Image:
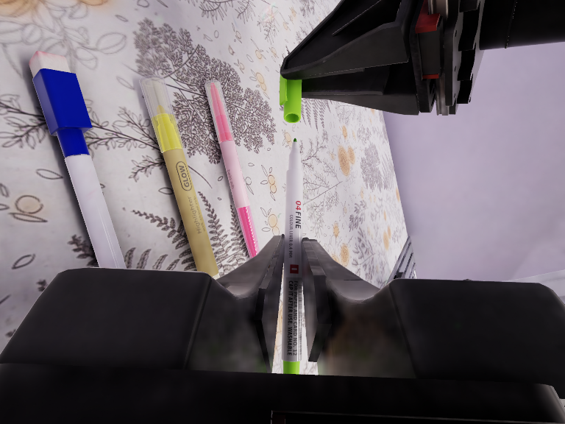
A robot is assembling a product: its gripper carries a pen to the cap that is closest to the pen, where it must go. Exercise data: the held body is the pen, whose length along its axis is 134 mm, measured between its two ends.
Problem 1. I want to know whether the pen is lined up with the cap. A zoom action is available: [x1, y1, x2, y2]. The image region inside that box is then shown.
[240, 90, 340, 190]
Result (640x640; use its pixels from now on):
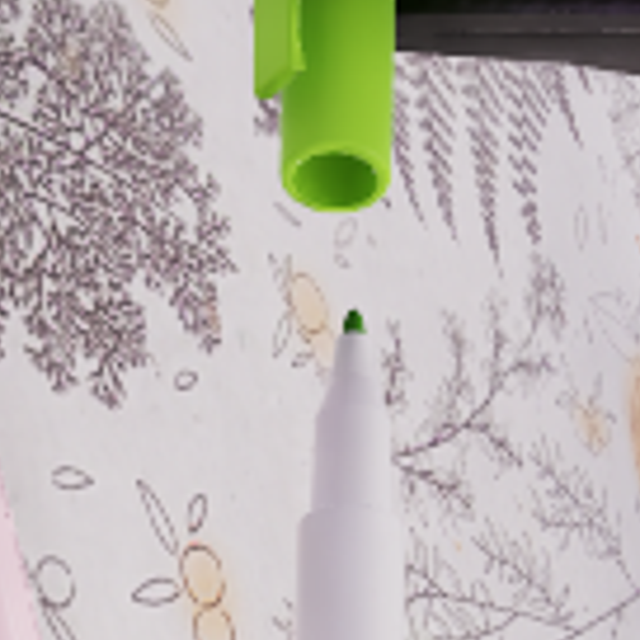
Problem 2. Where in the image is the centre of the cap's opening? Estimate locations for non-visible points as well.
(335, 179)
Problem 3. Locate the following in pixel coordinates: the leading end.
(354, 308)
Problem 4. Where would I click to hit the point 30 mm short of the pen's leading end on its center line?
(349, 589)
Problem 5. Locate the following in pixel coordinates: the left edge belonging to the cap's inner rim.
(292, 179)
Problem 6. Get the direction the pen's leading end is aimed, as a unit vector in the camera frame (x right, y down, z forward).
[0.03, -0.96, 0.28]
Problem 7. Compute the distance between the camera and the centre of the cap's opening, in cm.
18.0 cm
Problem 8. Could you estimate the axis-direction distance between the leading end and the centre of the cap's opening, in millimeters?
12.2 mm
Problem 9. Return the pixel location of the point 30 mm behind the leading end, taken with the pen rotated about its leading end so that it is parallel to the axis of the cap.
(348, 588)
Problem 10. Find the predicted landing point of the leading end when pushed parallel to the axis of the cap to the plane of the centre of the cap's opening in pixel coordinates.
(356, 202)
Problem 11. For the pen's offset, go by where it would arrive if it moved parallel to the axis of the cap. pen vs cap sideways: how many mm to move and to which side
2.2 mm, left
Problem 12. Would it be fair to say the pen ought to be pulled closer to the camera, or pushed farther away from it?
pulled
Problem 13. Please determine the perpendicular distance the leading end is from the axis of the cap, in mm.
4.3 mm
